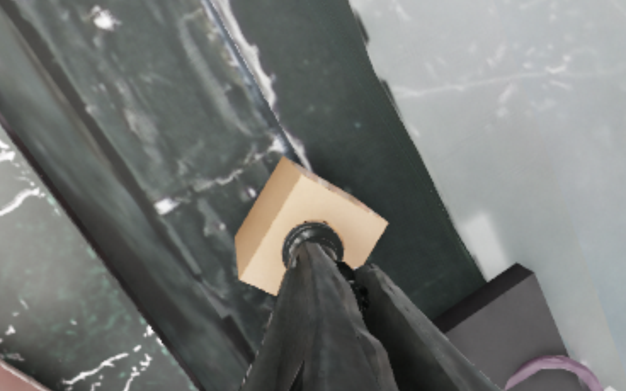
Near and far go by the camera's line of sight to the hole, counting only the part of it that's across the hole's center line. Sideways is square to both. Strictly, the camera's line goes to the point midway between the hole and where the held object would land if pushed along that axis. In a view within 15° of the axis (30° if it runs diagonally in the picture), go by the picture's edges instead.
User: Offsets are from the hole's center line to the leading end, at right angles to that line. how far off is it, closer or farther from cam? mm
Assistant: closer, 8 mm
